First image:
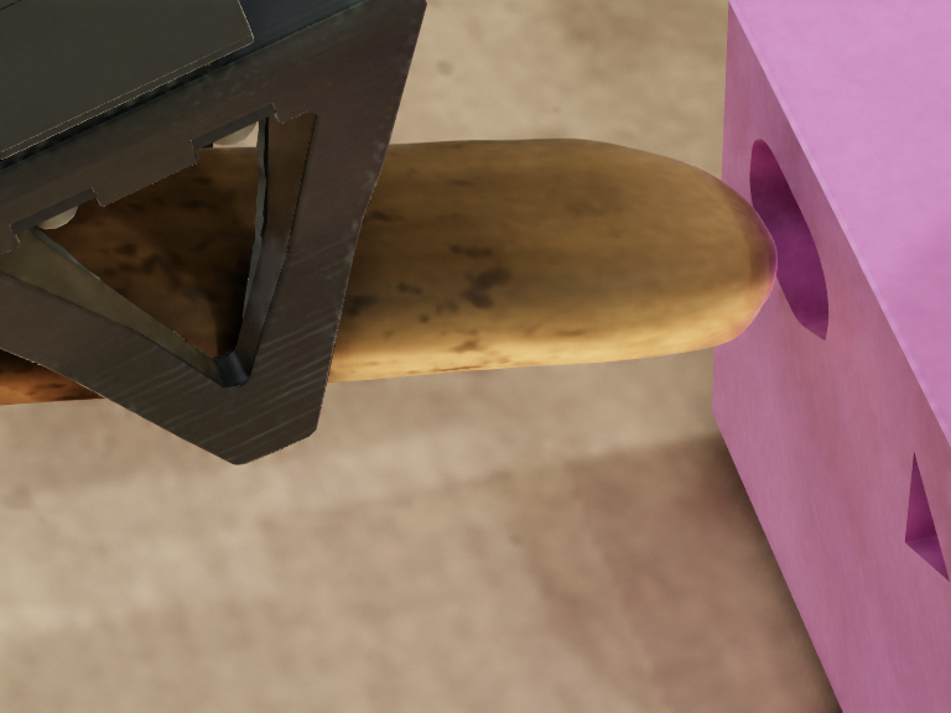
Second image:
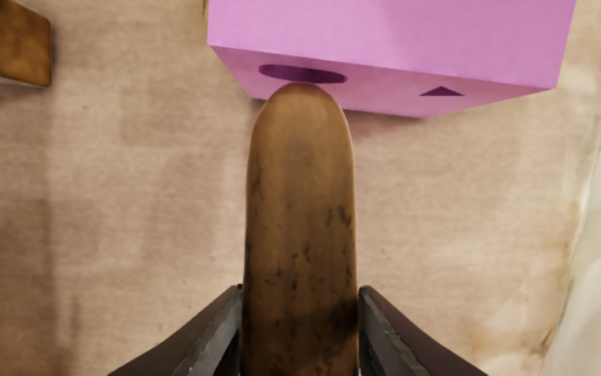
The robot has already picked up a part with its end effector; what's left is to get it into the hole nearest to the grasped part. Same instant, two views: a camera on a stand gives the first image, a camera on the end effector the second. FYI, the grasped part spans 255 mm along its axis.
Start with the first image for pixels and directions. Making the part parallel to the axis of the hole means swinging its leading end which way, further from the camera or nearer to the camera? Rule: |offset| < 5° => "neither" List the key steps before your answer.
If it were straight, the part would be seen about 75° from end-on
It's seen about 61° from end-on
Its back end leans 75 - 61 = 14° nearer to the camera, so its leading end points further from the camera
Final answer: Nearer
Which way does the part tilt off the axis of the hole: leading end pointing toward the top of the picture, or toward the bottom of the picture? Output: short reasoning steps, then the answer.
Leading end at (766, 248)
50 mm back along its center line: (421, 268)
If it were straight, that would be at (402, 321)
The difference has a component of 47.2 px toward the top of the picture
At about 7.74 px/mm, that's 47.2 / 7.74 = 6.1 mm
Its back end leans asin(6.1 / 50) = 7° that way, so its leading end points toward the bottom of the picture
Final answer: Down
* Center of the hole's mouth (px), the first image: (788, 244)
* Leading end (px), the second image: (301, 84)
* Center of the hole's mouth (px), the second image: (302, 75)
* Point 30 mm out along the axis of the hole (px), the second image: (294, 157)
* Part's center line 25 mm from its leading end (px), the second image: (301, 150)
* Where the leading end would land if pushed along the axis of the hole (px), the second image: (302, 75)
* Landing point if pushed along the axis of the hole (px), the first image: (788, 244)
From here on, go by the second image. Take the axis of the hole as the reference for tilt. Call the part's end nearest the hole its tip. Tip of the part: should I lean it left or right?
Right.
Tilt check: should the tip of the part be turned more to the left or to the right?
right
